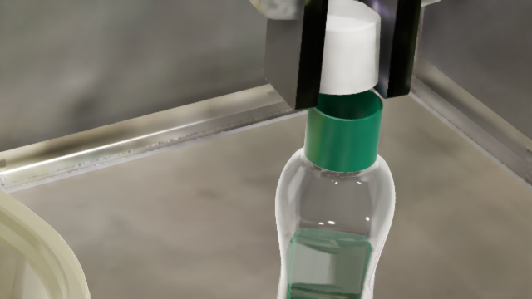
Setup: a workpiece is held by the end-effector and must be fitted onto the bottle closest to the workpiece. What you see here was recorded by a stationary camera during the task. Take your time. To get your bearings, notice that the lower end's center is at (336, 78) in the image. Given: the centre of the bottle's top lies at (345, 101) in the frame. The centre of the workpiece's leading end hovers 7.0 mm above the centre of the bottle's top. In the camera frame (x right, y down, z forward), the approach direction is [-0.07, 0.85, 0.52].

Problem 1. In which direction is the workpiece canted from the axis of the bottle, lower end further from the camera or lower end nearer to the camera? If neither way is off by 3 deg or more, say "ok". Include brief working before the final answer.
If it were straight, the workpiece would be seen about 61° from end-on
It's seen about 67° from end-on
Its upper end leans 67 - 61 = 6° further from the camera, so its lower end points nearer to the camera
Final answer: Nearer

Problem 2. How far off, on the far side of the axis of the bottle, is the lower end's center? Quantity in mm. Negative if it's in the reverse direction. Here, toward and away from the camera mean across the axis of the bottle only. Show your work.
Lower end at (336, 78), bottle at (345, 101)
Gap along the axis ≈ 7.0 mm
Pushed straight on, it lands at (333, 100)
Its miss has a component of 0.1 px further from the camera
Scale that way ≈ 1.85 px/mm
Offset = 0.1 / 1.85 = 0.1 mm
Final answer: 0.1

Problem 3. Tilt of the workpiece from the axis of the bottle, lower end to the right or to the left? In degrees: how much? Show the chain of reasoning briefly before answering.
Lower end at (336, 78)
10 mm back along its center line: (337, 43)
If it were straight, that would be at (339, 45)
The difference has a component of 2.4 px to the left
At about 3.75 px/mm, that's 2.4 / 3.75 = 0.6 mm
Its upper end leans asin(0.6 / 10) = 3° that way, so its lower end points to the right
Final answer: Right, 3 deg

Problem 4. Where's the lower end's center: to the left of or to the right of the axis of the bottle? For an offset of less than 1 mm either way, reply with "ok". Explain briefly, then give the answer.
Lower end at (336, 78), bottle at (345, 101)
Gap along the axis ≈ 7.0 mm
Pushed straight on, it lands at (333, 100)
Its miss has a component of 12.1 px to the left
Scale that way ≈ 3.7 px/mm
Offset = 12.1 / 3.7 = 3.3 mm
Final answer: Left
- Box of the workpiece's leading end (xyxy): [293, 61, 378, 95]
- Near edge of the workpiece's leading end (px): (333, 95)
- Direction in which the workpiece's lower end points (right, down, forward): [-0.02, 0.91, 0.42]
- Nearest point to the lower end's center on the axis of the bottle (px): (348, 79)
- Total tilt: 7 deg
